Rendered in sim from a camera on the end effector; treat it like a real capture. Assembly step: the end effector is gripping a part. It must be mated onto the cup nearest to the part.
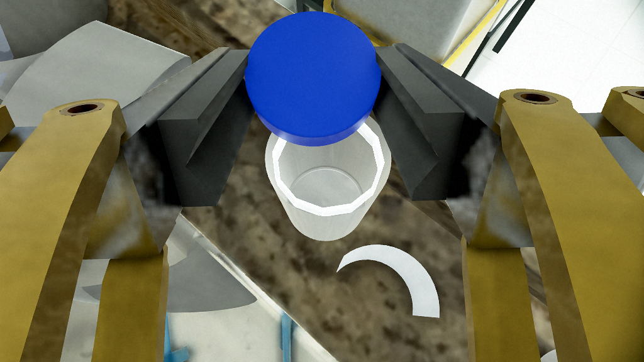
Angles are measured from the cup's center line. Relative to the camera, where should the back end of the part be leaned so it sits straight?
Away from the camera

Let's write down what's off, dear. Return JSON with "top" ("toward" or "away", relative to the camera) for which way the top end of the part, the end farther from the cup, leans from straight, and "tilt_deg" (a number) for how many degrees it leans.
{"top": "toward", "tilt_deg": 10.5}

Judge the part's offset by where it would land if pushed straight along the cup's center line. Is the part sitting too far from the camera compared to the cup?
Yes

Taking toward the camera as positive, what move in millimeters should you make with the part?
25 mm
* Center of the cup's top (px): [328, 157]
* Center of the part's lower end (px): [313, 85]
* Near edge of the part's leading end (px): [312, 146]
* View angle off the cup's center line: 24.9°
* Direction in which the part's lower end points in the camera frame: [-0.01, 0.18, 0.98]
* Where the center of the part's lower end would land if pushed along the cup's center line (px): [313, 96]
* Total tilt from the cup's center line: 10.5°
